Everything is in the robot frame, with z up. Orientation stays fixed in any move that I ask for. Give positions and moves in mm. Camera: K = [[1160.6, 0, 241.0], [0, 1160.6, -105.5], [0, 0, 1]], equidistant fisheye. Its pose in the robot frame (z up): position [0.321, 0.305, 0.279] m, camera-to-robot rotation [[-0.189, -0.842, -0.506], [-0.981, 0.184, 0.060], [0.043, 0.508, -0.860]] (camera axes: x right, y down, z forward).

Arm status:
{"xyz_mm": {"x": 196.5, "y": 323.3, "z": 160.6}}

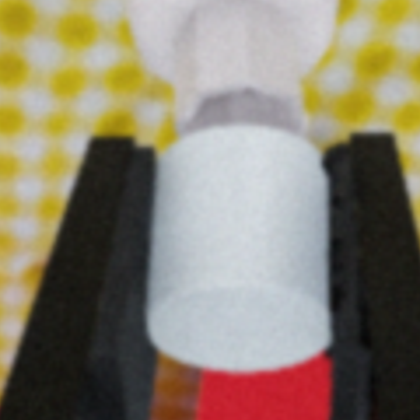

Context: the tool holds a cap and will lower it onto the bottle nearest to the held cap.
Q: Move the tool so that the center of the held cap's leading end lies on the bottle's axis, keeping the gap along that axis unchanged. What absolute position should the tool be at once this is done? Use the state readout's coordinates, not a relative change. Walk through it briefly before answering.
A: Now at {"x": 196.5, "y": 323.3, "z": 160.6}
Move by {"x": -0.2, "y": -0.3, "z": 0.0}
x: 196.5 - 0.2 = 196.3
y: 323.3 - 0.3 = 323.0
z: 160.6 + 0.0 = 160.6
Answer: {"x": 196.3, "y": 323.0, "z": 160.6}
